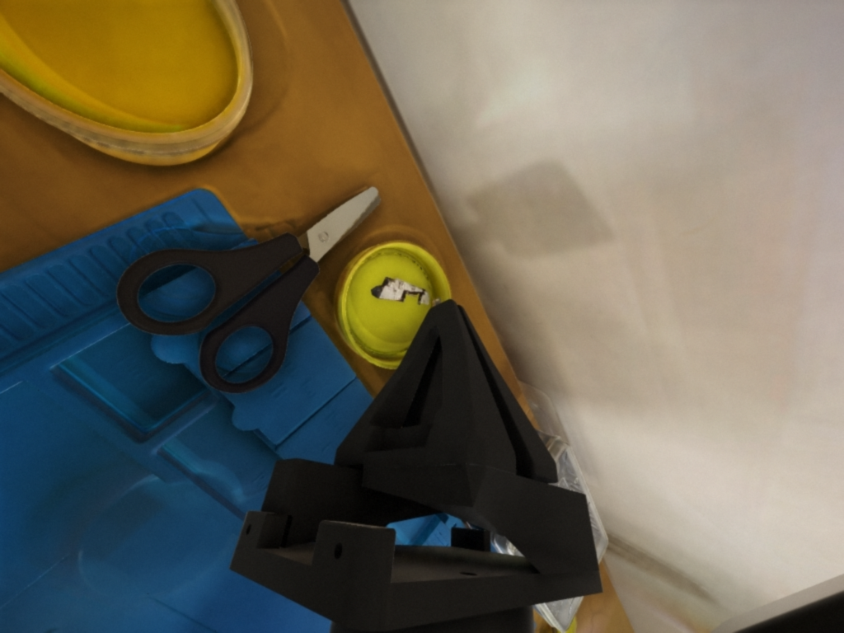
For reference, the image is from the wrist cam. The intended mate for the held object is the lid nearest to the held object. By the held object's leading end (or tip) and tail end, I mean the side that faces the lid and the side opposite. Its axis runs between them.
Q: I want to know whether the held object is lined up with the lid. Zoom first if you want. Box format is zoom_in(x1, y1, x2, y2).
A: zoom_in(280, 230, 520, 470)
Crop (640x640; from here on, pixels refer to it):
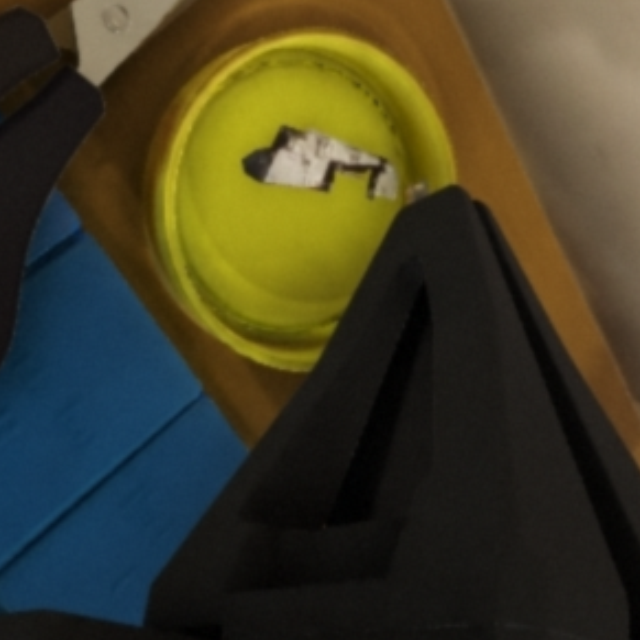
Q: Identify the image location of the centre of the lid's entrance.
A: (329, 202)
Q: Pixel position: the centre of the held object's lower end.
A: (415, 204)
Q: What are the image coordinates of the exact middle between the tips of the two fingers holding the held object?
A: (442, 205)
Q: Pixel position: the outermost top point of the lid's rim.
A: (346, 39)
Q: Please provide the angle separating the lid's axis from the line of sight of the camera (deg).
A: 32
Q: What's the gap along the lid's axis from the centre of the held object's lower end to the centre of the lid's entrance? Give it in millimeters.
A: 30.1 mm
